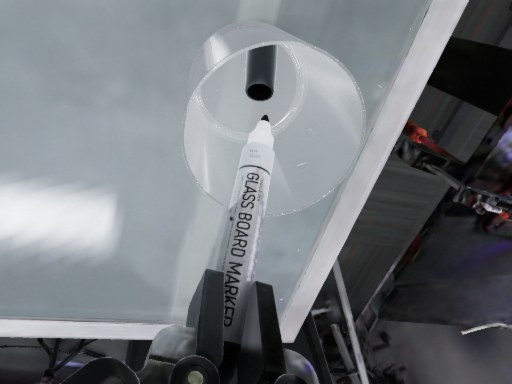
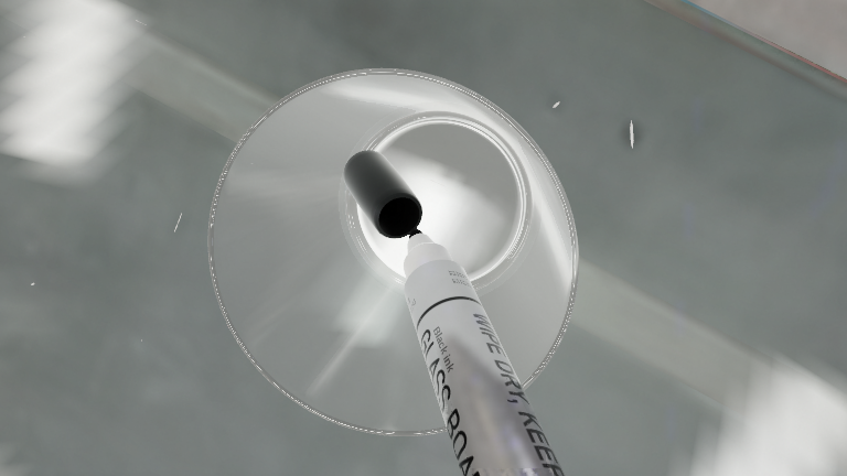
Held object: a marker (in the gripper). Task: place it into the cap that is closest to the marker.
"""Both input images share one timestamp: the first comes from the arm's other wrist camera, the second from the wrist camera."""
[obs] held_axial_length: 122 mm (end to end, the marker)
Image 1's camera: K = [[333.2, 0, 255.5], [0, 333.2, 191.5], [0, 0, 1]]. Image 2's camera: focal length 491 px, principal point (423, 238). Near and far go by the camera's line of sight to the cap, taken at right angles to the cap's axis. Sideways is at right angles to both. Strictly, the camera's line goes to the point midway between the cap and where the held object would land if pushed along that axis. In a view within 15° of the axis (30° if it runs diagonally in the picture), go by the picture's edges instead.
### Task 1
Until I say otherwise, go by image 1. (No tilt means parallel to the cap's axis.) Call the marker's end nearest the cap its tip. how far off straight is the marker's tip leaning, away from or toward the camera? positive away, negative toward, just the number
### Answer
+6°
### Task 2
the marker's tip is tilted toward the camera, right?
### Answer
no
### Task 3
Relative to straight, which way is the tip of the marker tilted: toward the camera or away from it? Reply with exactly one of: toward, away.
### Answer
away
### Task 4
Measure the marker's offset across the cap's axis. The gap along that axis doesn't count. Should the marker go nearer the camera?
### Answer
No
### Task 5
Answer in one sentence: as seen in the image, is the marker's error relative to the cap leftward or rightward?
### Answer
Its error is rightward.
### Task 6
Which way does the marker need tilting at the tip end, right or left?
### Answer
Left
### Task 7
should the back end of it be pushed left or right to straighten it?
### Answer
right
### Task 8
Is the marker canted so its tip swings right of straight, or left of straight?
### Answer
Right
